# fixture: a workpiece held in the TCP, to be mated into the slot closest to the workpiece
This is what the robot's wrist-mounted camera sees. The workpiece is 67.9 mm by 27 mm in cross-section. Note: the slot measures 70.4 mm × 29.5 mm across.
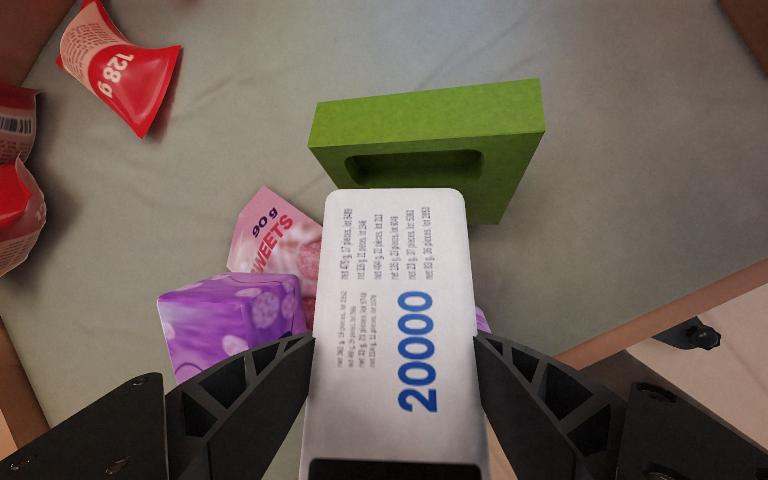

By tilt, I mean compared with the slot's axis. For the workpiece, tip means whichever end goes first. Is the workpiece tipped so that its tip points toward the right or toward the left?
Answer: Its tip points toward the left.
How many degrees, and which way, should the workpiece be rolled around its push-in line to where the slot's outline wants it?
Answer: 10° counterclockwise.
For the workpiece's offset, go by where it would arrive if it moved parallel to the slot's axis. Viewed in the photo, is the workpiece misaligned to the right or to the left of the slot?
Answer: Left
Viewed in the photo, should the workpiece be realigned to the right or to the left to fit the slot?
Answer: Right
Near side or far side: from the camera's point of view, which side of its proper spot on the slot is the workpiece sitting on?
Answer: Far side
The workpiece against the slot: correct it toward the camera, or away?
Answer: toward the camera
